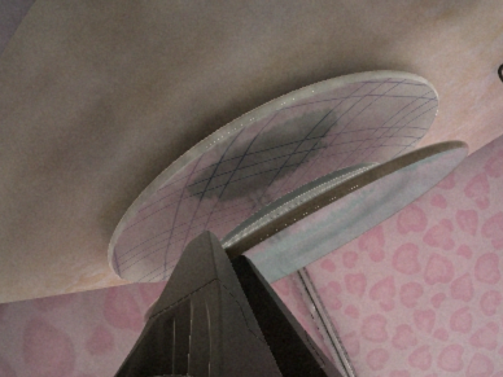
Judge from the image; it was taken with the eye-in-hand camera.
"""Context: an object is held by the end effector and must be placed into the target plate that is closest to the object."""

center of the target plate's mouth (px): (287, 203)
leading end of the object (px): (297, 218)
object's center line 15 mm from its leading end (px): (308, 238)
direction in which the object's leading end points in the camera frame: [-0.45, -0.87, 0.19]
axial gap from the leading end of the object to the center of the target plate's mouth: 0.0166 m
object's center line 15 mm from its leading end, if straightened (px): (308, 238)
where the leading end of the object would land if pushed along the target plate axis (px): (285, 196)

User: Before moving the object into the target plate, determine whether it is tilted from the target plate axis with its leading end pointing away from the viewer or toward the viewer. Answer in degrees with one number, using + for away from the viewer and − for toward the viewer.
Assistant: 0.0

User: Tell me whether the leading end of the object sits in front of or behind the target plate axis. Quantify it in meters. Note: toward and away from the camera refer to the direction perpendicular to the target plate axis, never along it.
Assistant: Hard to tell from this view: somewhere between 0.0250 m in front and 0.0090 m in front. A closer look or another angle would help.

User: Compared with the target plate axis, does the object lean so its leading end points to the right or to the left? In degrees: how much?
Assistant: 0.5° left
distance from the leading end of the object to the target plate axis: 0.0173 m
